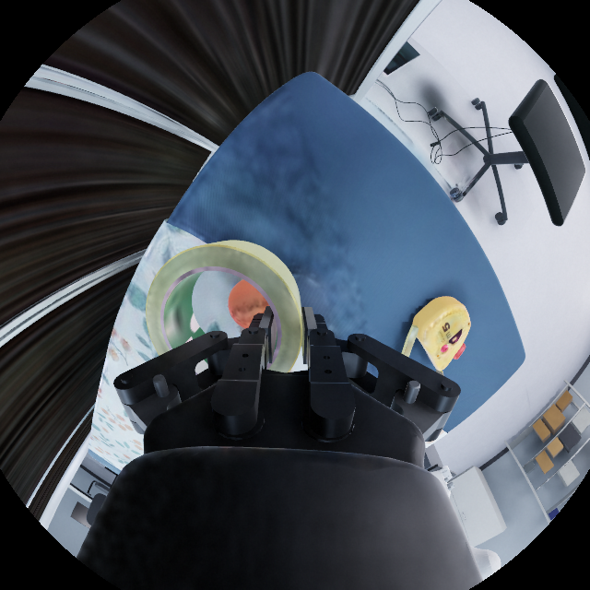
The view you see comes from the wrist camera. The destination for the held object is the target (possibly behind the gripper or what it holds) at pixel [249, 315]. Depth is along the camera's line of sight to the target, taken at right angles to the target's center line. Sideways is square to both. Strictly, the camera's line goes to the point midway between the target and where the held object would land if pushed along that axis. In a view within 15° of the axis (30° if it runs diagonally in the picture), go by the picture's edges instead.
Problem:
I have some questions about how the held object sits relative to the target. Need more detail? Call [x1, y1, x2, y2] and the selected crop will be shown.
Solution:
[120, 180, 340, 400]
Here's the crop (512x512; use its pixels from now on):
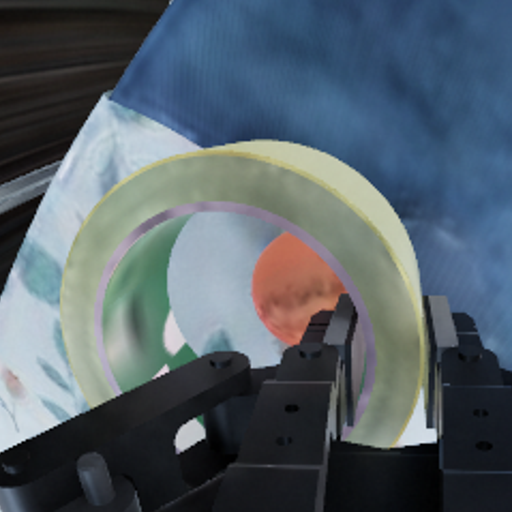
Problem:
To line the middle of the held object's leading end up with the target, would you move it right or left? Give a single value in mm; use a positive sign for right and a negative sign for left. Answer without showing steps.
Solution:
13.9
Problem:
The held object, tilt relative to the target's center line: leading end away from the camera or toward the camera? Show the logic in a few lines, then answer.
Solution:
Leading end at (267, 295)
30 mm back along its center line: (242, 328)
If it were straight, that would be at (243, 339)
The difference has a component of 9.0 px toward the camera
At about 2.85 px/mm, that's 9.0 / 2.85 = 3.2 mm
Its back end leans asin(3.2 / 30) = 6° that way, so its leading end points away from the camera
Final answer: Away
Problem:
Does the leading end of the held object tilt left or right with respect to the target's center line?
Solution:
Right
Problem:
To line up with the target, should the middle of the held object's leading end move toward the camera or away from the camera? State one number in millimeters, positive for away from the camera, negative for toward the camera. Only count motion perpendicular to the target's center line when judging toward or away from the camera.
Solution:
6.0
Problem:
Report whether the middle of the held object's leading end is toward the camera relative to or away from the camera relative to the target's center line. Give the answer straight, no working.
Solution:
Toward
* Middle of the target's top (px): (301, 315)
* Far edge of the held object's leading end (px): (217, 409)
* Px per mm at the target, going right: 2.8
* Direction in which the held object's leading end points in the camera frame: [0.00, -0.27, 0.96]
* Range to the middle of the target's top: 19.7 cm
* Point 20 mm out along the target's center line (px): (290, 343)
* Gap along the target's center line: 8.0 mm
